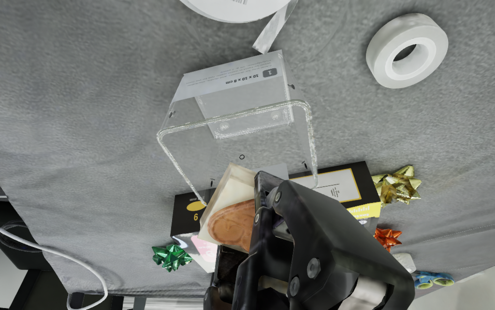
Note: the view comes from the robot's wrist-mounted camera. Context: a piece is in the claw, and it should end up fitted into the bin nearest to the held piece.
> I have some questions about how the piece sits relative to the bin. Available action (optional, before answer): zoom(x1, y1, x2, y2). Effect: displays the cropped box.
zoom(80, 20, 370, 310)
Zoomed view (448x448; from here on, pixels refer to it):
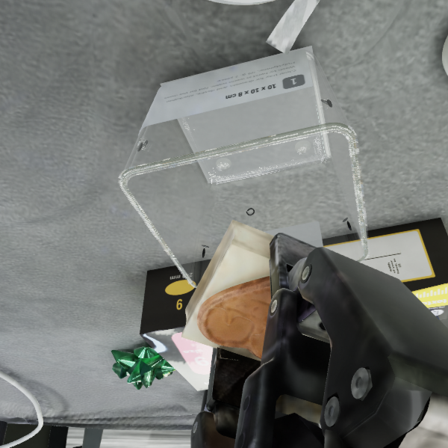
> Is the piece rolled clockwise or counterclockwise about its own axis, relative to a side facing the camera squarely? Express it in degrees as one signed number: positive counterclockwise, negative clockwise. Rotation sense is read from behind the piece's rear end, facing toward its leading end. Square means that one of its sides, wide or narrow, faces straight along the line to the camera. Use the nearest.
-29
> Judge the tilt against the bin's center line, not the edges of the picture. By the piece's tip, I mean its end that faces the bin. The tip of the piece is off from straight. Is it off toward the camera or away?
away
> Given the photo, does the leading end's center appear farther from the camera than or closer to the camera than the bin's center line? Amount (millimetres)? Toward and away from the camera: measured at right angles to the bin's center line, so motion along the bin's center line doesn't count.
Farther, 1.1 mm
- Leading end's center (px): [261, 285]
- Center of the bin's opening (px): [258, 225]
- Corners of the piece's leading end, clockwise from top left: [232, 218], [341, 262], [286, 341], [185, 308]
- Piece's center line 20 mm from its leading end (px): [263, 317]
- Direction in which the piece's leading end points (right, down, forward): [-0.04, -0.49, 0.87]
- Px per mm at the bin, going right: 2.1
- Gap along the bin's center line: 32.7 mm
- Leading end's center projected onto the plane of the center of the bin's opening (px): [257, 226]
